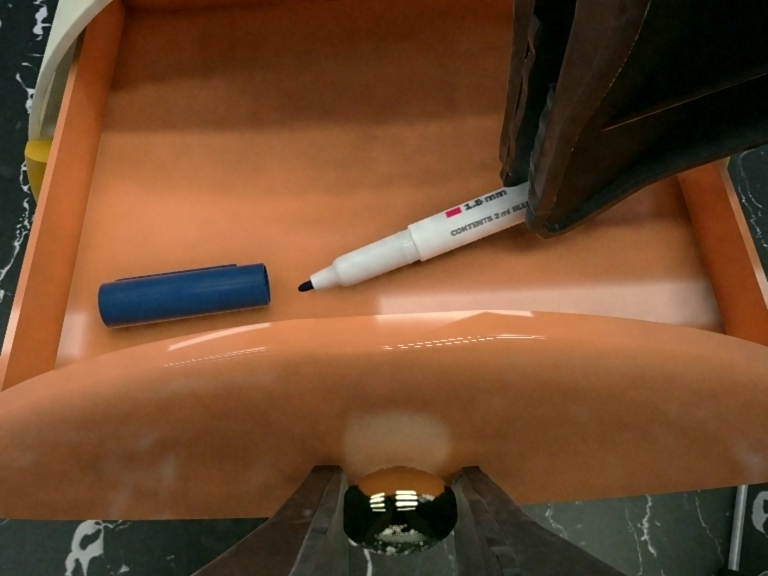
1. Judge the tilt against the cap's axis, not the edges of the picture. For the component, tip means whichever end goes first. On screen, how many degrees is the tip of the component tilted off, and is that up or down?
14°, down
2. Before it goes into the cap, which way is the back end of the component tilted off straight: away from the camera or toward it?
The back end is tilted 7° toward the camera.
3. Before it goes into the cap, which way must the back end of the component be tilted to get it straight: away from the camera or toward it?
The back end must be tilted 7° away from the camera.
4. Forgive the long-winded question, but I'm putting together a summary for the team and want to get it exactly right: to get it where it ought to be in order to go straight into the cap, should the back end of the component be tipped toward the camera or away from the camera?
Away
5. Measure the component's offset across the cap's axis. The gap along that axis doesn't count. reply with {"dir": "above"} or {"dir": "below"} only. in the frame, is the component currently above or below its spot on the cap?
{"dir": "below"}
